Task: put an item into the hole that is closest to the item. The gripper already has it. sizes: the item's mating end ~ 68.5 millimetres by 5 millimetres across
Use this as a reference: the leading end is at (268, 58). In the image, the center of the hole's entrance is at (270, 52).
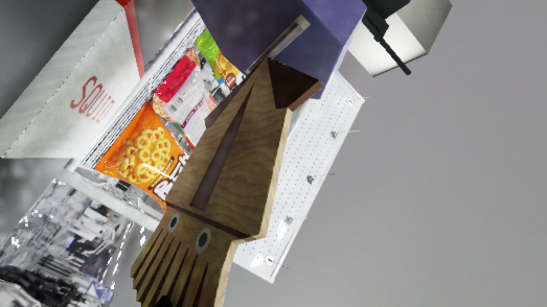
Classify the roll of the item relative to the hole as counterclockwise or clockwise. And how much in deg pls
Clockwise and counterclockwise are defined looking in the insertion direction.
12° clockwise

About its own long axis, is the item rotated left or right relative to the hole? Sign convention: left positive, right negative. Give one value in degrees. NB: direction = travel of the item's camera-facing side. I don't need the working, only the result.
-12

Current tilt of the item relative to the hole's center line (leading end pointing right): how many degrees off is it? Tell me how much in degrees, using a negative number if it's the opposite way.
-8

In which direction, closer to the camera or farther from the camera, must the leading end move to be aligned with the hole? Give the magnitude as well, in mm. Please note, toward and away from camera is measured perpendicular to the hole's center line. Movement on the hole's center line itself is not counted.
4.8 mm closer

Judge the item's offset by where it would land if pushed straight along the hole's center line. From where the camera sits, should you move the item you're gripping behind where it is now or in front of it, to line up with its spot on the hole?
In front
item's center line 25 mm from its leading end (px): (256, 84)
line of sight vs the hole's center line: 52°
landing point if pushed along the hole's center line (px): (269, 57)
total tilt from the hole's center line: 9°
